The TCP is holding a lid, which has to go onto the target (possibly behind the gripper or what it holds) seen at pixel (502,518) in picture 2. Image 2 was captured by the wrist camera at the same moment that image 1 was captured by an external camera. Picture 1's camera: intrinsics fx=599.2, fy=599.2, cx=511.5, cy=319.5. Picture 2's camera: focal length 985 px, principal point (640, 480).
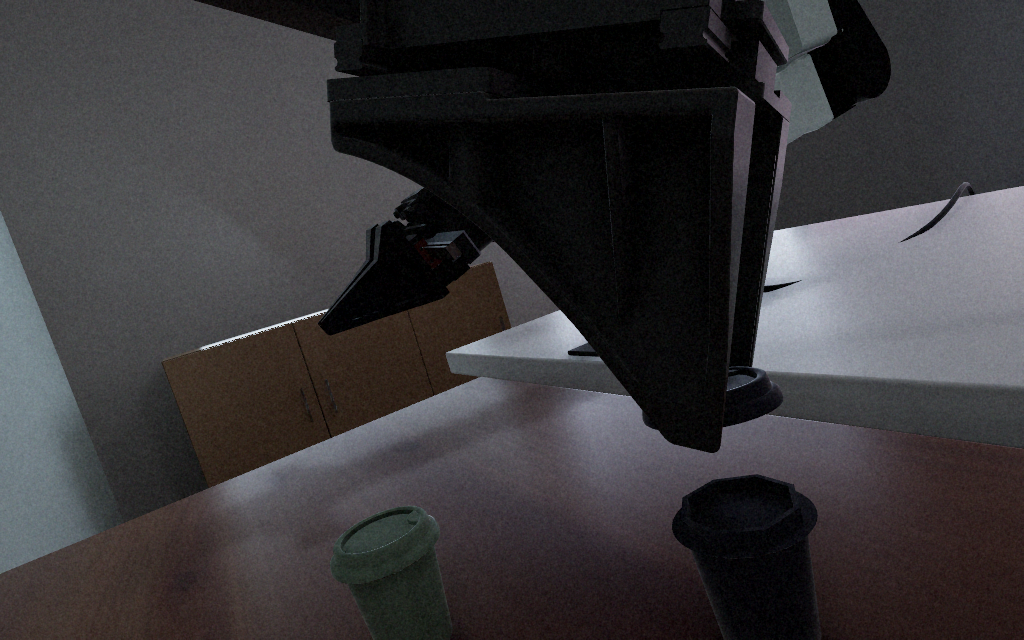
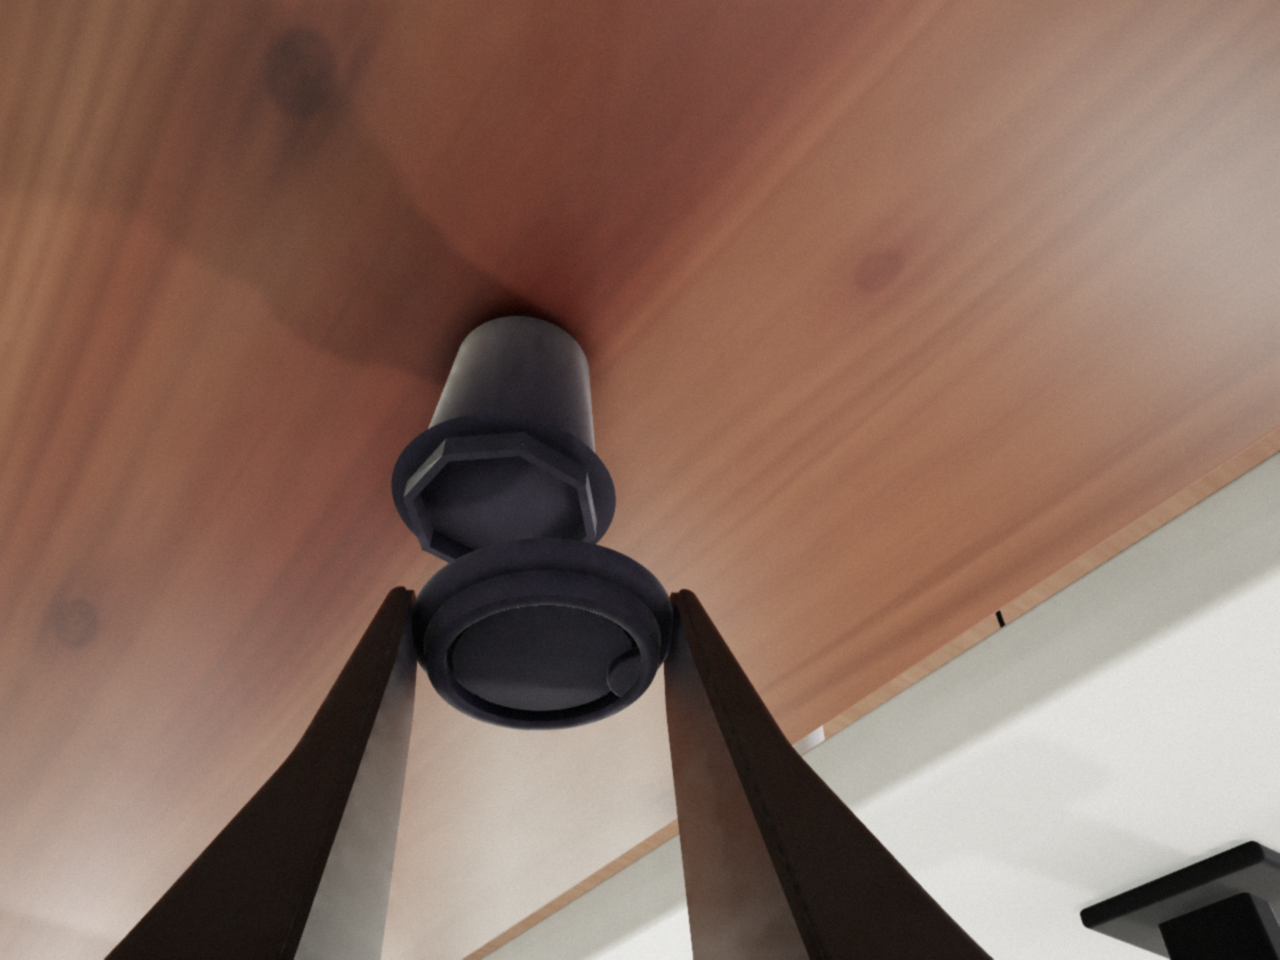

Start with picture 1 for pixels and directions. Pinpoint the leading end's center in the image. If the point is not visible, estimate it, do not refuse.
(710, 408)
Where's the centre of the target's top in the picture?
(737, 501)
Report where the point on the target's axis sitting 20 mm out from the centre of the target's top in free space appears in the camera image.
(719, 429)
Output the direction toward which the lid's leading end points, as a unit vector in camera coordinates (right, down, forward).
[0.24, 0.97, 0.06]
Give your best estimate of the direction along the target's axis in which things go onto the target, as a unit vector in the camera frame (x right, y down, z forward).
[0.28, 0.95, 0.13]
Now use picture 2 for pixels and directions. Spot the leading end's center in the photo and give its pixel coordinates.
(543, 625)
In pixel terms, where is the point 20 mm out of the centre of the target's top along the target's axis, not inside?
(488, 620)
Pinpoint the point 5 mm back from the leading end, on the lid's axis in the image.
(543, 655)
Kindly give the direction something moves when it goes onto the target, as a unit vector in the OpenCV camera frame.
[0.00, -0.69, 0.72]
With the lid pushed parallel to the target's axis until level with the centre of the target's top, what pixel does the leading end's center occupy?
(554, 508)
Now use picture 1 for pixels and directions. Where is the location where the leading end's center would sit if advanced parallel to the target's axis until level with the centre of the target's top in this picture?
(730, 486)
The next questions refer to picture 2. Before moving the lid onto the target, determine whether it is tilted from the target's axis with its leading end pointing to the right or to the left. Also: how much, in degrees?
left, 4°
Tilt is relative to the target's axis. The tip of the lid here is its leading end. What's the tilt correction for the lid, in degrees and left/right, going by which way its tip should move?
4° right
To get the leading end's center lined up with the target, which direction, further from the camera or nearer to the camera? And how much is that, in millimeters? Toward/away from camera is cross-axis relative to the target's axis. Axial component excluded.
further, 3.5 mm
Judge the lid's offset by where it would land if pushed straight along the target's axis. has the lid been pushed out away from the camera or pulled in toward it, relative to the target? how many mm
pulled in toward the camera, 3.5 mm
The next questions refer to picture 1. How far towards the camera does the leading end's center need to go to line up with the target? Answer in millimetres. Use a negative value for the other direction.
8.5
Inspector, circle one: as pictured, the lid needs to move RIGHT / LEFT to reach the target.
Right
